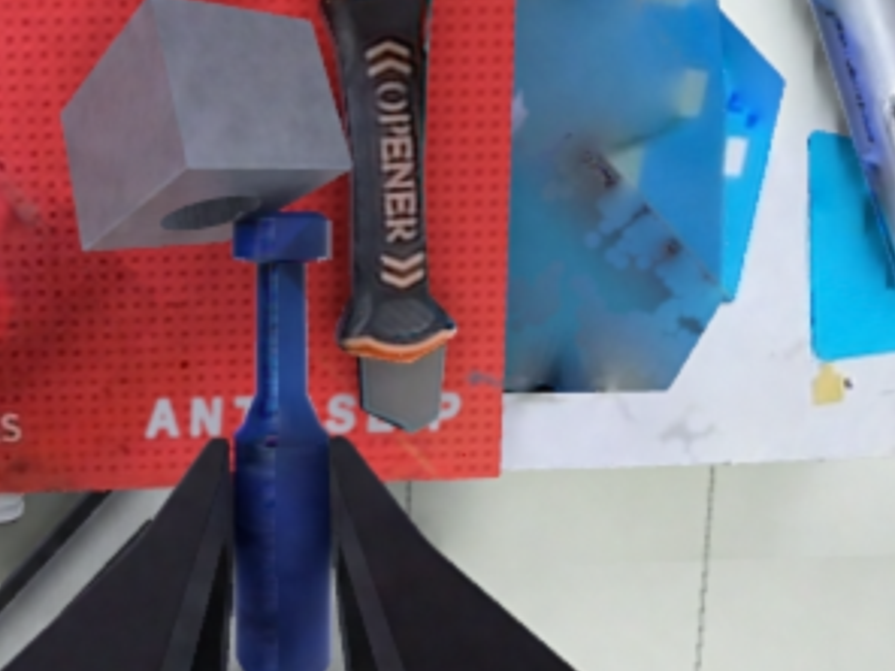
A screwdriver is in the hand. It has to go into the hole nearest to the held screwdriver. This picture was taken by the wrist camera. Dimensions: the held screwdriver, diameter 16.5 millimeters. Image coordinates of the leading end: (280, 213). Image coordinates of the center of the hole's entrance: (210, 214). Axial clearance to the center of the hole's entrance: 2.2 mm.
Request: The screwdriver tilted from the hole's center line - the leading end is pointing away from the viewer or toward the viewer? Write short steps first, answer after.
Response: If it were straight, the screwdriver would be seen about 76° from end-on
It's seen about 86° from end-on
Its rear end leans 86 - 76 = 10° away from the viewer, so its leading end points toward the viewer
Answer: Toward

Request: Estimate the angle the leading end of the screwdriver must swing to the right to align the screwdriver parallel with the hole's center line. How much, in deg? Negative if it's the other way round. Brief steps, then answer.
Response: Leading end at (280, 213)
50 mm back along its center line: (282, 520)
If it were straight, that would be at (359, 530)
The difference has a component of 72.8 px to the left
At about 6.43 px/mm, that's 72.8 / 6.43 = 11.3 mm
Its rear end leans asin(11.3 / 50) = 13° that way, so its leading end points to the right
Answer: -13

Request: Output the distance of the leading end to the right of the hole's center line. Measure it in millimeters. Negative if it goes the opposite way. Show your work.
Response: Leading end at (280, 213), hole at (210, 214)
Gap along the axis ≈ 2.2 mm
Pushed straight in, it lands at (277, 201)
Its miss has a component of 68.0 px to the right
Scale that way ≈ 5.91 px/mm
Offset = 68.0 / 5.91 = 11.5 mm
Answer: 11.5
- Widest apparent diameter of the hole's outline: 103 px
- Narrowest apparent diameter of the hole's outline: 27 px
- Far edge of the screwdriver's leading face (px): (281, 216)
